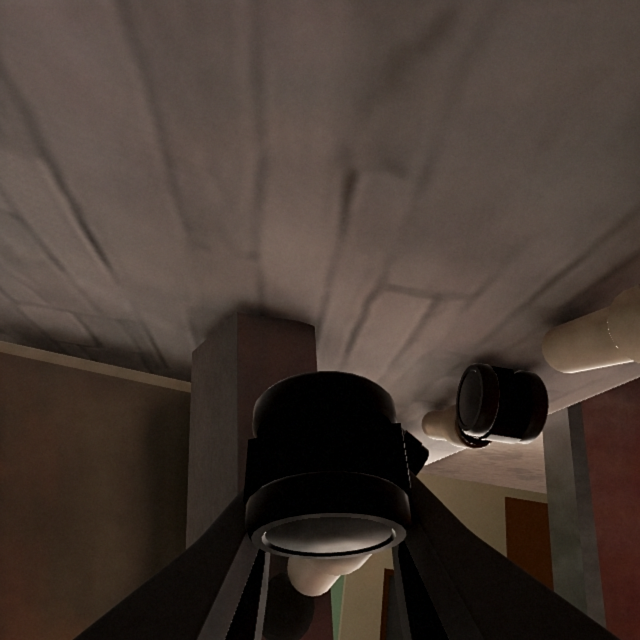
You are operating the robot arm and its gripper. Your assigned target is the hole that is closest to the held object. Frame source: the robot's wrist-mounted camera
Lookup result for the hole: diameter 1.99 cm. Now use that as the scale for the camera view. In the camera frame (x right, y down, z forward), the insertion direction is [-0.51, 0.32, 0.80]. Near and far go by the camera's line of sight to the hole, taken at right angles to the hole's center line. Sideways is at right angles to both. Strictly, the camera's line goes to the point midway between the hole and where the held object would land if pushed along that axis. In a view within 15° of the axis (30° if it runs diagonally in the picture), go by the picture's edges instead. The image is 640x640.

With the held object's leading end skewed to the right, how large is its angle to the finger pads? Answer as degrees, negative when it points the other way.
-10

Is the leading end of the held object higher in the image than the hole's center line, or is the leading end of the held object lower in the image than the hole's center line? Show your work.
Leading end at (311, 568), hole at (286, 607)
Gap along the axis ≈ 4.0 mm
Pushed straight in, it lands at (305, 567)
Its miss has a component of 44.4 px toward the top of the picture
Scale that way ≈ 3.62 px/mm
Offset = 44.4 / 3.62 = 12.3 mm
Answer: higher

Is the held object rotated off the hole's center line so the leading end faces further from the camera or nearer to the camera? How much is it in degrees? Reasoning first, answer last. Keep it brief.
Leading end at (311, 568)
50 mm back along its center line: (344, 516)
If it were straight, that would be at (418, 589)
The difference has a component of 71.3 px nearer to the camera
At about 3.5 px/mm, that's 71.3 / 3.5 = 20.4 mm
Its rear end leans asin(20.4 / 50) = 24° that way, so its leading end points further from the camera
Answer: further, 24°

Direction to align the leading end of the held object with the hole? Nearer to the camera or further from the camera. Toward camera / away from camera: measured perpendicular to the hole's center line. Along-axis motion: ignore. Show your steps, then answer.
Leading end at (311, 568), hole at (286, 607)
Gap along the axis ≈ 4.0 mm
Pushed straight in, it lands at (305, 567)
Its miss has a component of 9.3 px further from the camera
Scale that way ≈ 2.77 px/mm
Offset = 9.3 / 2.77 = 3.4 mm
Answer: nearer

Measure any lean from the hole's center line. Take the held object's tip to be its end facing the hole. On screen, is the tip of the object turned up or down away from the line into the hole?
down

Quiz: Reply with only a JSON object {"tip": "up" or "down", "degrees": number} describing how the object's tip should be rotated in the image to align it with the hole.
{"tip": "up", "degrees": 12}

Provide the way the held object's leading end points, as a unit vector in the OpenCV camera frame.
[-0.17, 0.64, 0.75]

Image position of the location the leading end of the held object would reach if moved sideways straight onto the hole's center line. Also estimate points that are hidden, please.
(292, 610)
